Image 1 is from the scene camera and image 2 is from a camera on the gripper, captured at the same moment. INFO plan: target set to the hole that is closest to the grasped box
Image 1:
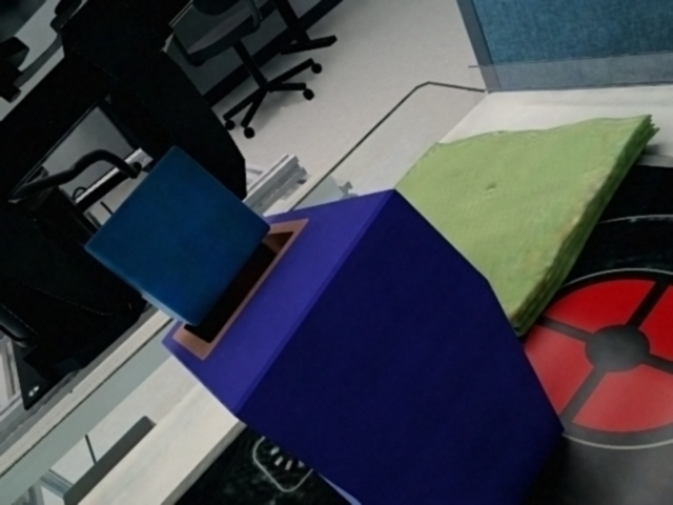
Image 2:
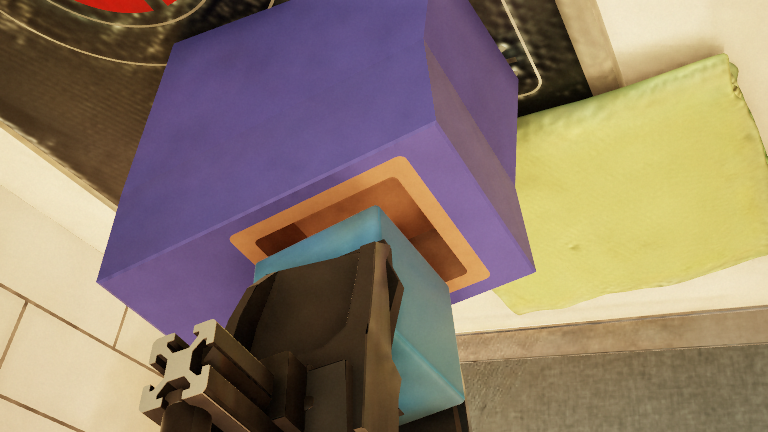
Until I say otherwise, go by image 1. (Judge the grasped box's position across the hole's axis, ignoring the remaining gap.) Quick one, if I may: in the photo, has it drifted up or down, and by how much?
Down, 0.9 mm
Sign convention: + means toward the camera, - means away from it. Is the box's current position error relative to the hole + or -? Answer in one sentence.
The error is +.
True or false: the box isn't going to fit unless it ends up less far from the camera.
False
